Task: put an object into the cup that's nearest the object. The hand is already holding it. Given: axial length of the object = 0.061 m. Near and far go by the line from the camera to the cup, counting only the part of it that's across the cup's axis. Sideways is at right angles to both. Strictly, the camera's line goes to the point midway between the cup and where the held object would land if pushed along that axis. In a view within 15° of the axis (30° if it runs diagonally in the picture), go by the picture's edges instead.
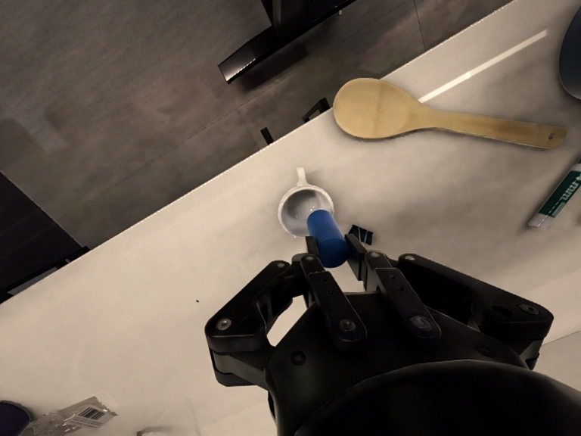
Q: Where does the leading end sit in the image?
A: (320, 222)
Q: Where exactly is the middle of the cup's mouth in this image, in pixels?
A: (306, 214)
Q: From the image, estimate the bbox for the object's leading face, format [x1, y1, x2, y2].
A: [306, 209, 333, 233]
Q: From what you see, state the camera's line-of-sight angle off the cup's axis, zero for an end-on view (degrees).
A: 21
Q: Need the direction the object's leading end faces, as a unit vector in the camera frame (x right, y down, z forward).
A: [-0.02, -0.40, 0.92]
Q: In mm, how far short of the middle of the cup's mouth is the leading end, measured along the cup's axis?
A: Hard to tell at this size: probably 0 to 16 mm. A closer look would help.
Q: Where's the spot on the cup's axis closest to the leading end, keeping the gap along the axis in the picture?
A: (307, 217)
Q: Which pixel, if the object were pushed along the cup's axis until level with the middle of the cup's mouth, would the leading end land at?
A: (318, 219)
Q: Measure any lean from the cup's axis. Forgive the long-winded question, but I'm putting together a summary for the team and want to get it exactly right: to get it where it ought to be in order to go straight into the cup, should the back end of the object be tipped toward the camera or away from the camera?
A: Toward
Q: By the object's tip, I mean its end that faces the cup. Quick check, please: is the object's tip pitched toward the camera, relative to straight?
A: Yes
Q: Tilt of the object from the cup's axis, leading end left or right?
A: Right
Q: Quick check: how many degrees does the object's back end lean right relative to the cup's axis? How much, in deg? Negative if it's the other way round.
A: -4
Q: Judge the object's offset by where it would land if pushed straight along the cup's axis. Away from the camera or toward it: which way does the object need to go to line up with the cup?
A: toward
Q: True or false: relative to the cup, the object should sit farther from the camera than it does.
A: False
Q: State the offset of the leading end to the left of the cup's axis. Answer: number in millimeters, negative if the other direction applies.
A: -9.5
